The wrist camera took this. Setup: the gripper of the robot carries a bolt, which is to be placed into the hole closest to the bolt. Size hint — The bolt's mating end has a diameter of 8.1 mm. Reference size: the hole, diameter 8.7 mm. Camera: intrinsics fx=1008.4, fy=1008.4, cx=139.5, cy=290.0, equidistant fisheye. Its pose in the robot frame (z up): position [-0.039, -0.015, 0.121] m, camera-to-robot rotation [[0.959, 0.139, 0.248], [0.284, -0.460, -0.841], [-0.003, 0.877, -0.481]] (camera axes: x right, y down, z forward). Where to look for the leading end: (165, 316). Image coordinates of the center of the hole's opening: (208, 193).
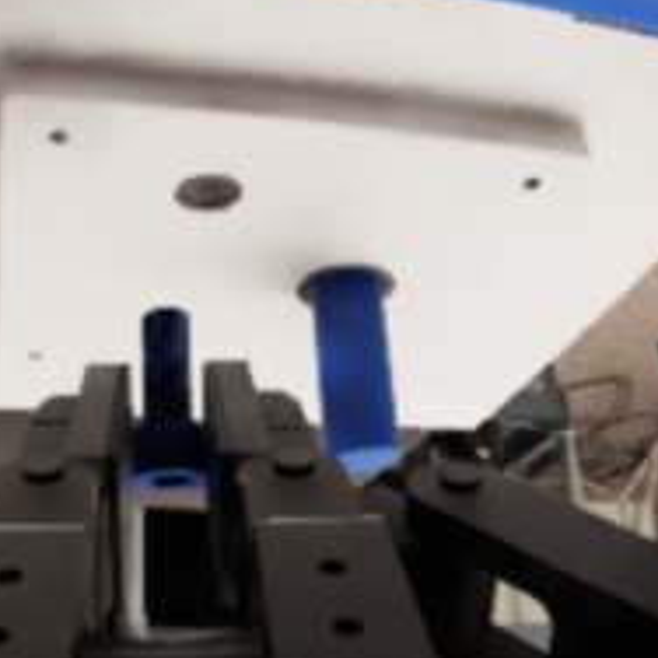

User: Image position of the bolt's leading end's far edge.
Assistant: (166, 326)
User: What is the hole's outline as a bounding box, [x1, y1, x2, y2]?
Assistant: [185, 180, 232, 206]
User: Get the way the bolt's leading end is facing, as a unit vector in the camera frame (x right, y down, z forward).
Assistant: [-0.01, -0.90, 0.44]
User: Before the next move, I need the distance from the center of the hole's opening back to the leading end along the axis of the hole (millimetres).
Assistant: 29.5
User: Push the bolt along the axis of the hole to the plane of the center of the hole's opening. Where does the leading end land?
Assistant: (163, 171)
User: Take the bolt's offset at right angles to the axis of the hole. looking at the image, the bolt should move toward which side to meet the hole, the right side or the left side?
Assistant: the right side
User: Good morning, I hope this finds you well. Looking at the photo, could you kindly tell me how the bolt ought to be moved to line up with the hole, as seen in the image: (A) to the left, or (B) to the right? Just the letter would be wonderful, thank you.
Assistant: B
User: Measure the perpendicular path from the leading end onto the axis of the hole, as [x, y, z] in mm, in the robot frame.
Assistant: [10.3, -4.5, 0.0]
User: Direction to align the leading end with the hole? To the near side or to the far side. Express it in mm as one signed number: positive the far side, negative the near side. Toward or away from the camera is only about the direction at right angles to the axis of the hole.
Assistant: 7.7
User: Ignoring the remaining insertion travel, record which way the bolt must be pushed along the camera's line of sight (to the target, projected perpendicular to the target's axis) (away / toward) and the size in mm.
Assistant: Away, 7.7 mm
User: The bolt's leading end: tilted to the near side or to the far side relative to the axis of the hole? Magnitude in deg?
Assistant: 3° to the near side
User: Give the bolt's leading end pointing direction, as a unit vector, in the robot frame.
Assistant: [-0.03, 0.04, -1.00]
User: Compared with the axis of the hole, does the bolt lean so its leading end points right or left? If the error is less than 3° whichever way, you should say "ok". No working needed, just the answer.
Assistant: ok
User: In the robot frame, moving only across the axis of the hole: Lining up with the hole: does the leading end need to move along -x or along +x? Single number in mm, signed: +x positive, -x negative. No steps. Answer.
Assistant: 10.3
